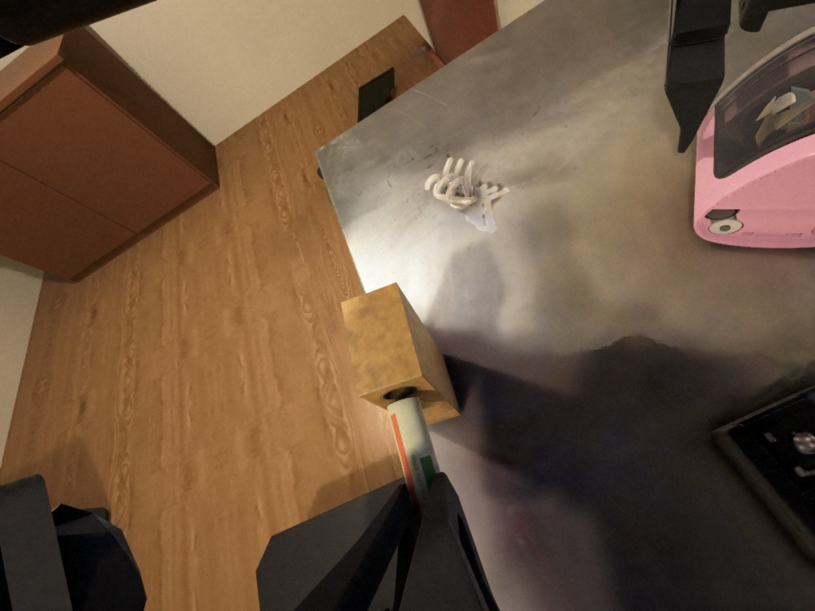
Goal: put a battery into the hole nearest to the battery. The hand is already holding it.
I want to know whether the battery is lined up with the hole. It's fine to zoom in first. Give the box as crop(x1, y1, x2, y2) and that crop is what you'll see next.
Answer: crop(310, 340, 480, 510)
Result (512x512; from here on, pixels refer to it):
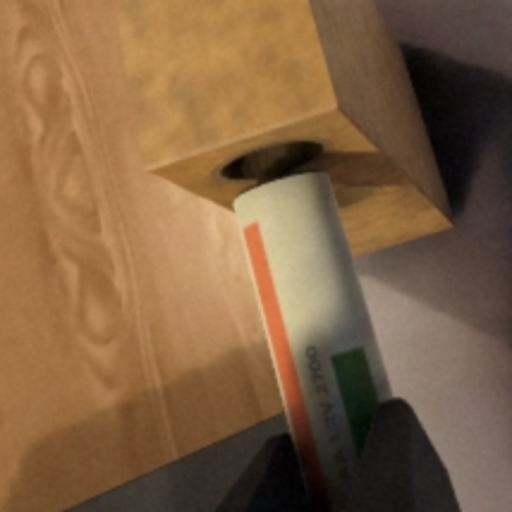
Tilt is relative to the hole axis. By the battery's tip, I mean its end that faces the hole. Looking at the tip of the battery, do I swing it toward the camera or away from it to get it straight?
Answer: Away
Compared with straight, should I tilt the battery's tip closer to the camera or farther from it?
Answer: Farther from the camera.
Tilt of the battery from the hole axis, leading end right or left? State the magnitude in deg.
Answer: 2° left
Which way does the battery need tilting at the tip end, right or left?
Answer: Right
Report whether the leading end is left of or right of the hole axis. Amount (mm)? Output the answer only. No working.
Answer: 0.2 mm right
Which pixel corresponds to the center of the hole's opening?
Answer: (272, 161)
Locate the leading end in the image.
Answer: (279, 183)
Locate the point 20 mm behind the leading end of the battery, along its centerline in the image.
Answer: (319, 328)
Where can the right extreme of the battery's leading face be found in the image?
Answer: (327, 169)
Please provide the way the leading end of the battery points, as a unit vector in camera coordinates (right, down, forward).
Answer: [-0.27, -0.86, 0.43]
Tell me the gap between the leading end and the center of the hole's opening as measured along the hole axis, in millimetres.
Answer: 2.5
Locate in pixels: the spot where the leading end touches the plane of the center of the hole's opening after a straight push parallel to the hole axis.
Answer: (275, 167)
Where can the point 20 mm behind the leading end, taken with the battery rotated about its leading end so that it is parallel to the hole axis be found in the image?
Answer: (314, 329)
